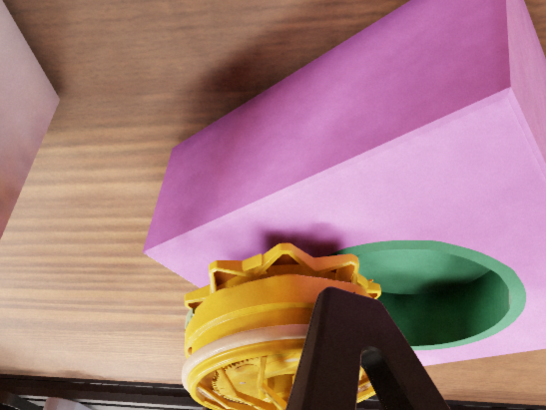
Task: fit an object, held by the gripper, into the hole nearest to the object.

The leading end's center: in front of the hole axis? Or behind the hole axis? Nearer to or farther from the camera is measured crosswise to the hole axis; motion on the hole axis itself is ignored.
In front
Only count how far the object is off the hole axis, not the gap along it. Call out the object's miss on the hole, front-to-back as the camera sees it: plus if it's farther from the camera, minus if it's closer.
-11.9 mm
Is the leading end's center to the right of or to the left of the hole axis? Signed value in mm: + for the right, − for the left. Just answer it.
-32.9
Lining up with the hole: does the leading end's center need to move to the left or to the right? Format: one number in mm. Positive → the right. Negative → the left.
+32.9
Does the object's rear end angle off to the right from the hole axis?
Yes
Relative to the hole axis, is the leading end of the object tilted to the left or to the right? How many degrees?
Left, 11°
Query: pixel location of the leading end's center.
(282,298)
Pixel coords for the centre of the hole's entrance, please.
(404,305)
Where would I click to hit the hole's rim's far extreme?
(392,345)
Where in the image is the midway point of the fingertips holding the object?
(288,344)
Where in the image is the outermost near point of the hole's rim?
(422,249)
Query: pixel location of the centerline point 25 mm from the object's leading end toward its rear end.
(289,389)
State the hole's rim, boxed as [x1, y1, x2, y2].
[308, 249, 510, 346]
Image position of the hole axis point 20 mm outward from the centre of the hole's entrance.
(401,371)
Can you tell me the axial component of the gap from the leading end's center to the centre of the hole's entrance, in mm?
7.8 mm
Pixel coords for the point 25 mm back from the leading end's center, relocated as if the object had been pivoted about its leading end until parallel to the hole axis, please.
(268,389)
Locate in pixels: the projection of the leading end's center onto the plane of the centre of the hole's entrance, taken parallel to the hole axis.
(286,273)
